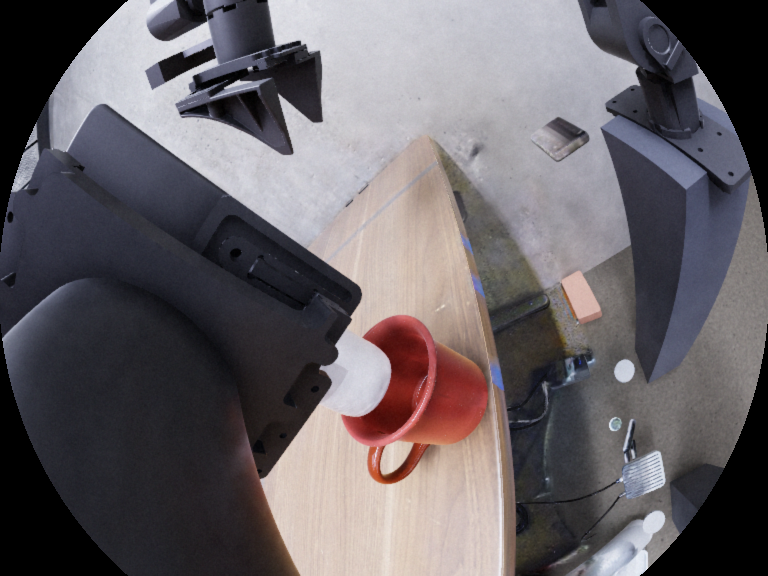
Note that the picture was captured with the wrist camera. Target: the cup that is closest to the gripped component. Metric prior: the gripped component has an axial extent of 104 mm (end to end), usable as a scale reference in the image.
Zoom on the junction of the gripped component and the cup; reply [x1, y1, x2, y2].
[280, 300, 520, 540]
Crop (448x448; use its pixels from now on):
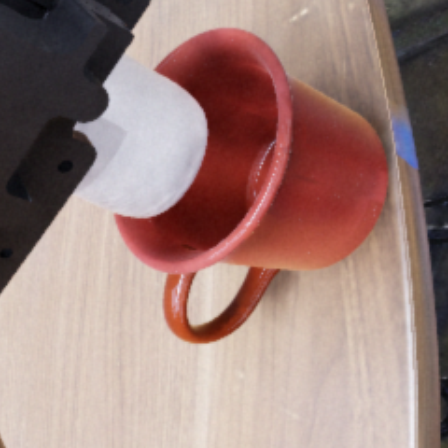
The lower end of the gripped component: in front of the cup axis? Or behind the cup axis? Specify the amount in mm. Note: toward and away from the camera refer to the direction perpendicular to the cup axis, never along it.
2 mm in front
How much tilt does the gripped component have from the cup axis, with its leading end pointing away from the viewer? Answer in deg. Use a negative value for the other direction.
-6
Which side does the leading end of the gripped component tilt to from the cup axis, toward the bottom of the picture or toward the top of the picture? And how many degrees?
6° down
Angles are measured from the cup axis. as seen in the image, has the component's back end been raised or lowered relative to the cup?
it's been raised.
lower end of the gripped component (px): (170, 161)
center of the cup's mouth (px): (183, 143)
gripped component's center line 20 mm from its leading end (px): (124, 137)
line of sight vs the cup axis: 53°
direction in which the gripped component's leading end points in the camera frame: [0.75, 0.55, 0.37]
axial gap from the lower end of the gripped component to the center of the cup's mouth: 4 mm
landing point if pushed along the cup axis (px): (178, 163)
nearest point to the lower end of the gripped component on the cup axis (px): (175, 140)
